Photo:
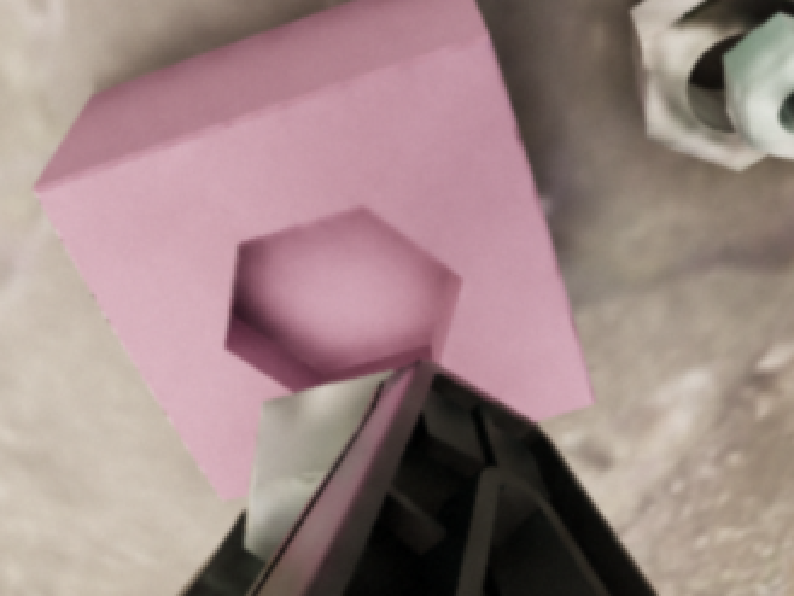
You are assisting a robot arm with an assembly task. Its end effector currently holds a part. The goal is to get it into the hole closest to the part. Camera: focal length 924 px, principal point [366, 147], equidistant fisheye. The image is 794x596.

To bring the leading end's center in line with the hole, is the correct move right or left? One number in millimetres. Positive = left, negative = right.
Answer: 2.3
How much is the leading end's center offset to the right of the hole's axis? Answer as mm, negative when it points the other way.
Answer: 2.3
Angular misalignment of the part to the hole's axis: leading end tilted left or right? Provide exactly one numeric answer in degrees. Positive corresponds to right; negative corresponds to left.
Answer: 0
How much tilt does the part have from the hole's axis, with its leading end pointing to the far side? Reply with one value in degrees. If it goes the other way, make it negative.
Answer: -7
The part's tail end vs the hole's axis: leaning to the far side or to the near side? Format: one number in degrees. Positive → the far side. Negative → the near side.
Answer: 7
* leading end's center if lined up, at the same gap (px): [338, 423]
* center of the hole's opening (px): [340, 315]
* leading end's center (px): [365, 448]
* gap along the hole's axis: 15.6 mm
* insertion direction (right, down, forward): [-0.01, -0.44, 0.90]
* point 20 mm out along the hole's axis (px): [338, 460]
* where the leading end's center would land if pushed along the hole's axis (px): [363, 339]
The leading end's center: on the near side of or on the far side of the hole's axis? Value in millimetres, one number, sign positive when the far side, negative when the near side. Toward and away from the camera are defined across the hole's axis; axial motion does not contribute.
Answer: 2.9
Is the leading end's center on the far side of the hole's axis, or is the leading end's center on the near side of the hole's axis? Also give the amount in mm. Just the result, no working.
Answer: 2.9 mm to the far side
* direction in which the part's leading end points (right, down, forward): [-0.01, -0.54, 0.84]
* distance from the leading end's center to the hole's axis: 3.7 mm
